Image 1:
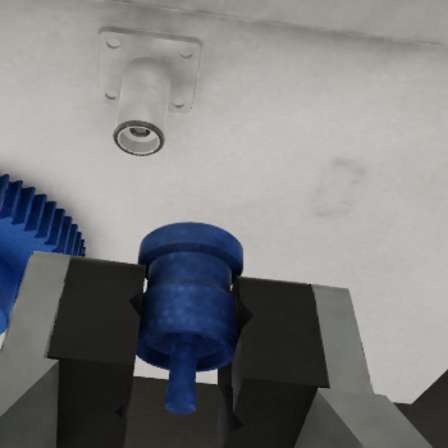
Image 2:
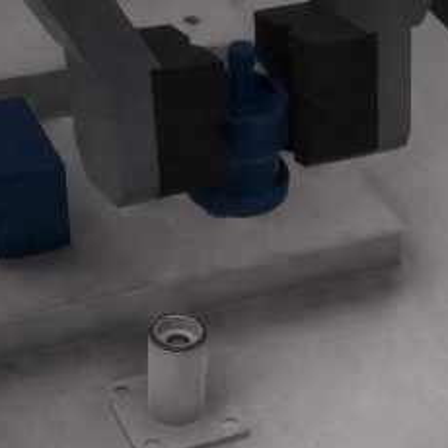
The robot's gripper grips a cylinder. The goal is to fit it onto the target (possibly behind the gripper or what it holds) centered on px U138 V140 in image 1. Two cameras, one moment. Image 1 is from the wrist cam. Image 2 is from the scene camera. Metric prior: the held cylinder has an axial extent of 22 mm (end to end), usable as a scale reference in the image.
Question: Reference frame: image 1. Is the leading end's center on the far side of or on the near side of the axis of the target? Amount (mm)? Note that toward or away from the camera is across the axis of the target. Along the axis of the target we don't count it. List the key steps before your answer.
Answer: Image 1: leading end at [191, 248], target at [138, 140]
Image 2: leading end at [236, 188], target at [177, 330]
Let g be the gap along the axis, d the offset away from image 1's camera, and s the offset to the right in image 1
s ≈ 9.5 mm
In image 1 it looks 13.9 mm out along the axis: 0.76 g + 0.65 d - 0.04 s = 13.9
In image 2 it looks 19.8 mm out along the axis: 0.76 g - 0.6 d + 0.27 s = 19.8
Solving: g = 20.8 mm, d = -2.4 mm
Answer: 2.4 mm to the near side

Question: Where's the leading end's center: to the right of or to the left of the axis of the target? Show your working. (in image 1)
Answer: Leading end at [191, 248], target at [138, 140]
Gap along the axis ≈ 20.8 mm
Pushed straight on, it lands at [198, 136]
Its miss has a component of 59.4 px right
Scale that way ≈ 6.23 px/mm
Offset = 59.4 / 6.23 = 9.5 mm
Answer: Right

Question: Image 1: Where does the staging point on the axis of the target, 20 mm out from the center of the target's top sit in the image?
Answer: [123, 246]

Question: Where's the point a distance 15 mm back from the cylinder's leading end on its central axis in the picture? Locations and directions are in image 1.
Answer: [184, 352]

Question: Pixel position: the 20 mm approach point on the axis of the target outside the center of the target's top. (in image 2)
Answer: [179, 218]

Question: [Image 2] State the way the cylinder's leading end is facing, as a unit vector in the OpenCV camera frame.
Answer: [-0.13, 0.73, 0.67]

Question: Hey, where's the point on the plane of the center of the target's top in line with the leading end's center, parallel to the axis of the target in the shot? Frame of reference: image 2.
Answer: [230, 304]

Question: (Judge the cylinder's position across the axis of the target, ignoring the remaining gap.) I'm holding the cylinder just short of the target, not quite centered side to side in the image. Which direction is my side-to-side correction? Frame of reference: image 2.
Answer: Leftward.
